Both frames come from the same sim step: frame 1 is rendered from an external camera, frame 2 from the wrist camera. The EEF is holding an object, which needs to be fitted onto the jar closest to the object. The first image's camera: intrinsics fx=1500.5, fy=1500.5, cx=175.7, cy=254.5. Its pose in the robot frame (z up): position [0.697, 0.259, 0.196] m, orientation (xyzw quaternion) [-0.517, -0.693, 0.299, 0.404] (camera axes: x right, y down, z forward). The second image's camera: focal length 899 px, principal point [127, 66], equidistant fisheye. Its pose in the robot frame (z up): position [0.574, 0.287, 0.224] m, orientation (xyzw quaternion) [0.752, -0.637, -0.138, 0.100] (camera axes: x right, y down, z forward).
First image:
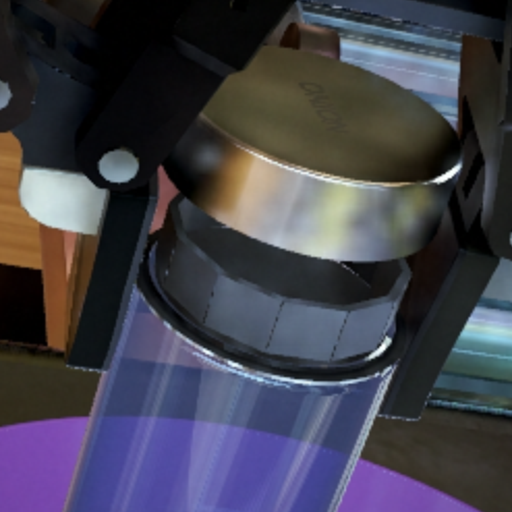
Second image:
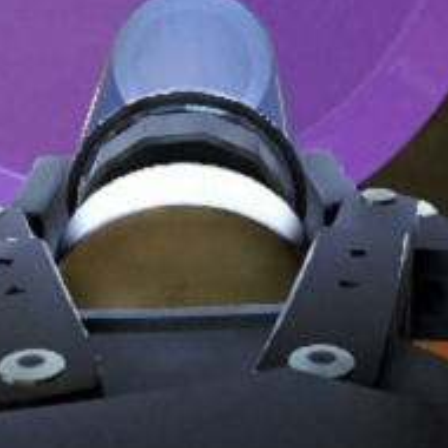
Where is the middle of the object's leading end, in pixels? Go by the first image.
[299, 182]
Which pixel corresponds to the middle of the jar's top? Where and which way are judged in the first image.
[290, 237]
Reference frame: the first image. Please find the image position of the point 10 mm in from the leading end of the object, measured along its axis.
[318, 124]
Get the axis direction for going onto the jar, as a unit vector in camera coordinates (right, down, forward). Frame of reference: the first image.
[-0.25, 0.83, 0.49]
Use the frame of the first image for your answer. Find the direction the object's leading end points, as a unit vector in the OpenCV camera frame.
[-0.24, 0.83, 0.50]
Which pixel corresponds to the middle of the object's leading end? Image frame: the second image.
[184, 281]
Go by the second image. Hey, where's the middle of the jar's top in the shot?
[185, 233]
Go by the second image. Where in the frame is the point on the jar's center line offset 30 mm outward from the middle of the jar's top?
[180, 339]
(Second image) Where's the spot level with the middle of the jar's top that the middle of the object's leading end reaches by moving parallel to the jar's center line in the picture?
[185, 261]
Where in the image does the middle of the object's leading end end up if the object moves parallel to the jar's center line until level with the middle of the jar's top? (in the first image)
[286, 219]
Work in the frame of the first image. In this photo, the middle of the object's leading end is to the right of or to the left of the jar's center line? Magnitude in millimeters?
left, 1.4 mm
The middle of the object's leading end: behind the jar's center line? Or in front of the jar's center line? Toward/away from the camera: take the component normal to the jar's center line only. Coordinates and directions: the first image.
behind
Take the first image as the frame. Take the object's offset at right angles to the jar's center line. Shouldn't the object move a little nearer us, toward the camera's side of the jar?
Yes
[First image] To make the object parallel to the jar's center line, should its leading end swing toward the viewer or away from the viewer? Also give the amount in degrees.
0°
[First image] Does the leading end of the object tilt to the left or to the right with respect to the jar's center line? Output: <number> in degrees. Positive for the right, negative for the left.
1
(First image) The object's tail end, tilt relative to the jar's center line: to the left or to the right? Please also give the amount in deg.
left, 1°
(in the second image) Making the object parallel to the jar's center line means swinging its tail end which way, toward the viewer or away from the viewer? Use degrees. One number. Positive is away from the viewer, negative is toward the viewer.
0
